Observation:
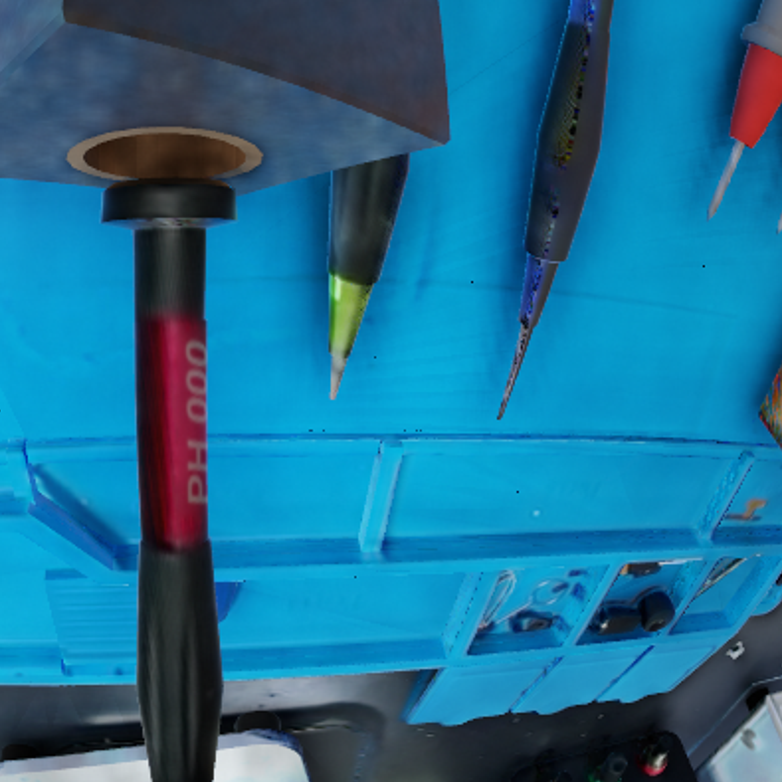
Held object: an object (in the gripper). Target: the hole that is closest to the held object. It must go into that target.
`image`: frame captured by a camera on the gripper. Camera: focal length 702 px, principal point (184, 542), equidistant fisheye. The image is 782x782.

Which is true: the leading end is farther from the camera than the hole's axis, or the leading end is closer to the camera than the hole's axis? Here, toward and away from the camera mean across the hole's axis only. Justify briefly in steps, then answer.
Leading end at (168, 183), hole at (164, 158)
Gap along the axis ≈ 1.8 mm
Pushed straight in, it lands at (168, 168)
Its miss has a component of 9.6 px farther from the camera
Scale that way ≈ 2.64 px/mm
Offset = 9.6 / 2.64 = 3.6 mm
Answer: Farther
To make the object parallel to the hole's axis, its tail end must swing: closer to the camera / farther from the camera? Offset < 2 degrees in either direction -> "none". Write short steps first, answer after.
If it were straight, the object would be seen about 75° from end-on
It's seen about 84° from end-on
Its tail end leans 84 - 75 = 9° farther from the camera, so its leading end points closer to the camera
Answer: Closer
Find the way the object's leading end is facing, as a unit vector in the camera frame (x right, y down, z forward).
[-0.02, -0.92, -0.39]
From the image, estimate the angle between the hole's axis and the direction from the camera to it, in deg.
73 degrees
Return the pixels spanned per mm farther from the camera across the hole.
2.8
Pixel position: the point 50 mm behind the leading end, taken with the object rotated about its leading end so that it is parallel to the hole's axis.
(170, 628)
